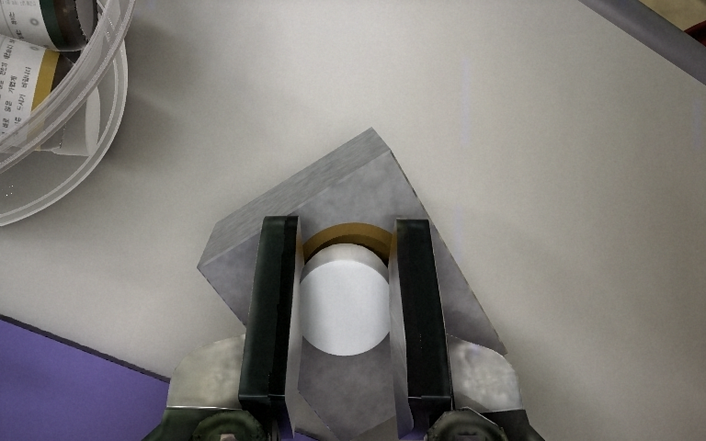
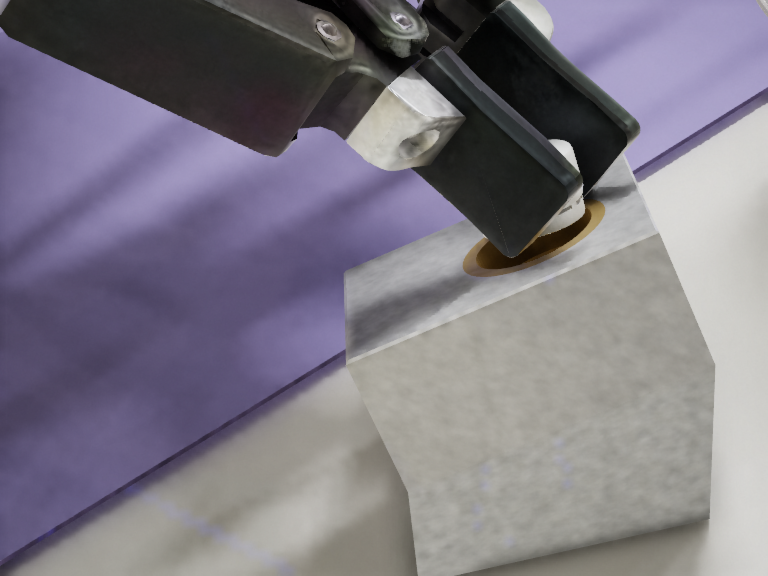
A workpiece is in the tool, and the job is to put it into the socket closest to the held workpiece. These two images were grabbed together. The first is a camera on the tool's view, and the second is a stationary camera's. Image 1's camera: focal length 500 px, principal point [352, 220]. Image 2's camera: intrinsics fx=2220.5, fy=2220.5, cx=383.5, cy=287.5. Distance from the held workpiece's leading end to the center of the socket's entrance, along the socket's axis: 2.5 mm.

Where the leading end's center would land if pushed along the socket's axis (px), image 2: [538, 232]
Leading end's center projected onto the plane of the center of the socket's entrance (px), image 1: [344, 281]
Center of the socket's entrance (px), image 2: [533, 237]
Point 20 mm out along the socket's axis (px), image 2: [493, 147]
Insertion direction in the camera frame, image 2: [0.41, 0.85, 0.32]

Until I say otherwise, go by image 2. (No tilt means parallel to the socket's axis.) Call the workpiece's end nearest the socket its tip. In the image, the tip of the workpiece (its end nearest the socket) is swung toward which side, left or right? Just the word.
left

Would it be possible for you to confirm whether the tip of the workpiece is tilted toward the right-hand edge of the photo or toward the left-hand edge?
It is tilted toward the left-hand edge.
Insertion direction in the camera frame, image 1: [-0.11, -0.34, 0.93]
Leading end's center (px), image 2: [533, 221]
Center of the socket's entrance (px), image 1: [351, 282]
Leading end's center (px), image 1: [345, 286]
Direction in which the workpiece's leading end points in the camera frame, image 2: [0.25, 0.92, 0.31]
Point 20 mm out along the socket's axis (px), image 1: [362, 329]
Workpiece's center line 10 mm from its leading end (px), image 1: [344, 302]

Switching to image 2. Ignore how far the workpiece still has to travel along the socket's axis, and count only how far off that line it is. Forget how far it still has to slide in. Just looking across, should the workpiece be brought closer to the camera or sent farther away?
closer

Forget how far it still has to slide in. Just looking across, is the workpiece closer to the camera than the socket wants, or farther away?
farther away
